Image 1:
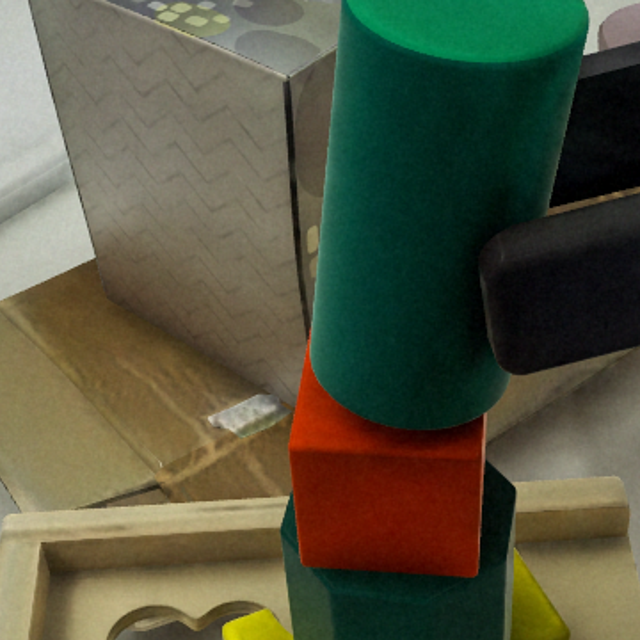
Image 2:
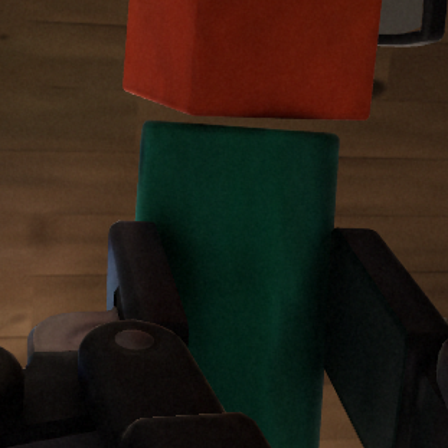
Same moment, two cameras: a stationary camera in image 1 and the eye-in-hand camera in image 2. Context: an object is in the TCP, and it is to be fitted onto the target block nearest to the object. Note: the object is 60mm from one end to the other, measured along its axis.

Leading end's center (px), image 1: (409, 363)
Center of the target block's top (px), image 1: (392, 380)
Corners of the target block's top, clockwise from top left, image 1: (311, 312), (489, 318), (482, 455), (286, 446)
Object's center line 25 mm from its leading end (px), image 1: (429, 229)
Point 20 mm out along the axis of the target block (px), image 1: (389, 278)
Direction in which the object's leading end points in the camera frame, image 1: [-0.06, 0.72, 0.70]
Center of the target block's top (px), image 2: (238, 106)
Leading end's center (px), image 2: (239, 126)
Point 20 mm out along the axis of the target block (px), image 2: (227, 228)
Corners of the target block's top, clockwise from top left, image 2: (119, 92), (280, 98), (371, 122), (187, 116)
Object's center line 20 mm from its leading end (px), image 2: (230, 252)
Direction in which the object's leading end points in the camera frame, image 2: [0.07, -1.00, 0.00]
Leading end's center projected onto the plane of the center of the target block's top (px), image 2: (241, 108)
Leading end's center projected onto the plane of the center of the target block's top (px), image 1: (409, 376)
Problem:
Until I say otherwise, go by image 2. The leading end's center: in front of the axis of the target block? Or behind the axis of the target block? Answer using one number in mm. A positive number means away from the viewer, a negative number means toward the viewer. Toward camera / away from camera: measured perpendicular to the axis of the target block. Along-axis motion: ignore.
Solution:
-2.8
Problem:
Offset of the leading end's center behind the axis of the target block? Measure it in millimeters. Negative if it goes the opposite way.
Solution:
-2.8
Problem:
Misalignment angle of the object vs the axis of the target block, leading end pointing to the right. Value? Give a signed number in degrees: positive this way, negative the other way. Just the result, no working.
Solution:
-1.3
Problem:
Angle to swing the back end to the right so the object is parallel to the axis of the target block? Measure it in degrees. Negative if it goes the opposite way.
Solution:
-1.3
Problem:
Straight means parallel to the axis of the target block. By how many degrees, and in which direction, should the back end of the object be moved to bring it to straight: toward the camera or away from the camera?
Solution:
7.0°, away from the camera
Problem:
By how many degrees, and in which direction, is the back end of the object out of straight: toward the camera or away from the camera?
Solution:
7.0°, toward the camera
